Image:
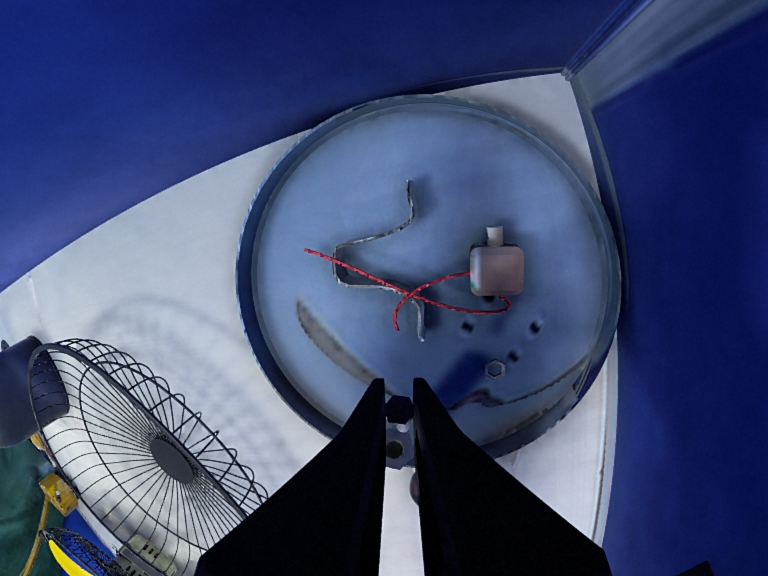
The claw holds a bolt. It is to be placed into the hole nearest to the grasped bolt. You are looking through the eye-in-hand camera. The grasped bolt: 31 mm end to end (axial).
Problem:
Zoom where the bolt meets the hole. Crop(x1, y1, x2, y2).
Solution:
crop(350, 380, 460, 490)
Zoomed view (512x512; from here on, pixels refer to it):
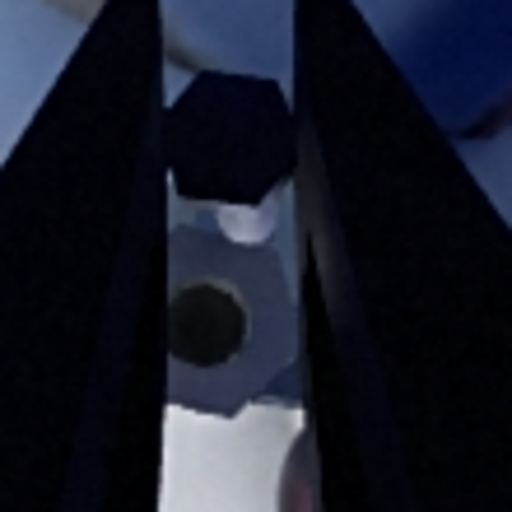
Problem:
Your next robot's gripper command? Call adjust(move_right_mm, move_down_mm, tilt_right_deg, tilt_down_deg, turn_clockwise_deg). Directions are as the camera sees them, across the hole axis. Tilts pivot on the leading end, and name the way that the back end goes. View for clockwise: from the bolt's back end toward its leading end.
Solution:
adjust(-3.7, 8.4, 4, 5, 0)
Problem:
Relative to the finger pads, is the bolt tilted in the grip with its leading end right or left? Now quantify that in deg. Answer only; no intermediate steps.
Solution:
3° right
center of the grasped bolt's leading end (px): x=248, y=216
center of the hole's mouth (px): x=204, y=321
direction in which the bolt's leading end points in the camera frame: [0.09, 0.52, 0.85]
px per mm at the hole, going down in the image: 11.1
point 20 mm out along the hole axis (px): x=203, y=314
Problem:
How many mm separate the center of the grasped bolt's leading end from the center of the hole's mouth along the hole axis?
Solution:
Unclear from nearly end-on: about 1 to 17 mm. A side view would help.
